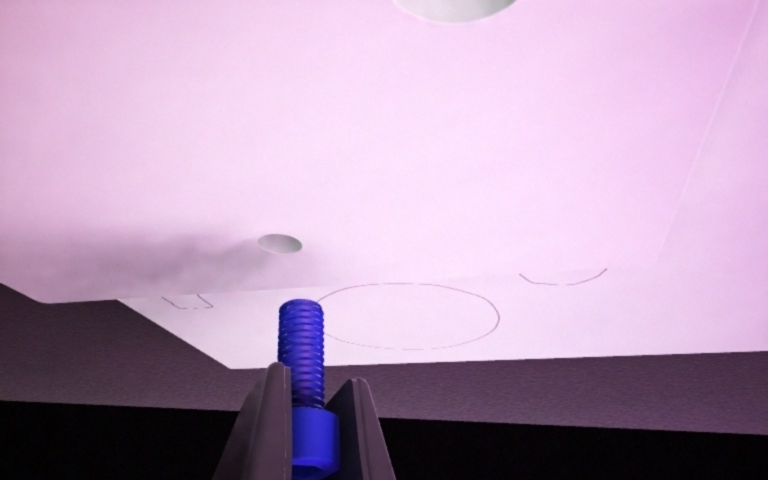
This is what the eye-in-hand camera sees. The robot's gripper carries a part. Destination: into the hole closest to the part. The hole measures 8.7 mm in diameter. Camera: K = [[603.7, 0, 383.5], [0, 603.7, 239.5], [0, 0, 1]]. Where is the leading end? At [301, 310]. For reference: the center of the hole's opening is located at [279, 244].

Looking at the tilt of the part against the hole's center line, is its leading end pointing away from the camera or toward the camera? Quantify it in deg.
away, 9.4°
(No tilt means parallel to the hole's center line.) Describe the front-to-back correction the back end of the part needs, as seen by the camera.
Leaning away from the camera
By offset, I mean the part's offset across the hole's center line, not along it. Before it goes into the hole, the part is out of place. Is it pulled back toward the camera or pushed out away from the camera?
Pulled back
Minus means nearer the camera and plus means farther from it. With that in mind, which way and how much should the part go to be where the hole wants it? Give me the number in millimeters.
+10 mm
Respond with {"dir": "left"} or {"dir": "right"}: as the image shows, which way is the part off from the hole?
{"dir": "right"}
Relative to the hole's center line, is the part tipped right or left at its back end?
right
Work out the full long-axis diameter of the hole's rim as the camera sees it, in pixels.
43 px
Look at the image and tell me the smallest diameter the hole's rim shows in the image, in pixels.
19 px
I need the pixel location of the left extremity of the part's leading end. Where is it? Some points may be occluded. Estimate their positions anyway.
[278, 309]
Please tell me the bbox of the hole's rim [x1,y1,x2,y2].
[258, 234, 301, 254]
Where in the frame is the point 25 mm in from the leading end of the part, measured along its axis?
[299, 452]
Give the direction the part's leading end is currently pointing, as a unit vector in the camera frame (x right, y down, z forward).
[-0.07, -0.81, 0.59]
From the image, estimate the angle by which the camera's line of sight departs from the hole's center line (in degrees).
63.8°
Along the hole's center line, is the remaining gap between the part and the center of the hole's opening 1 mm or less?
no
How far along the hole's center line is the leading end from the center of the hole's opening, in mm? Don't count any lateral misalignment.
17 mm
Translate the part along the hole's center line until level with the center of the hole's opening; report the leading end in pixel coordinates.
[309, 225]
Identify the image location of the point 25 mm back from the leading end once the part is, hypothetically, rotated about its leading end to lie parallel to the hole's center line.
[286, 458]
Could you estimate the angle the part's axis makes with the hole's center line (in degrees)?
10.2°
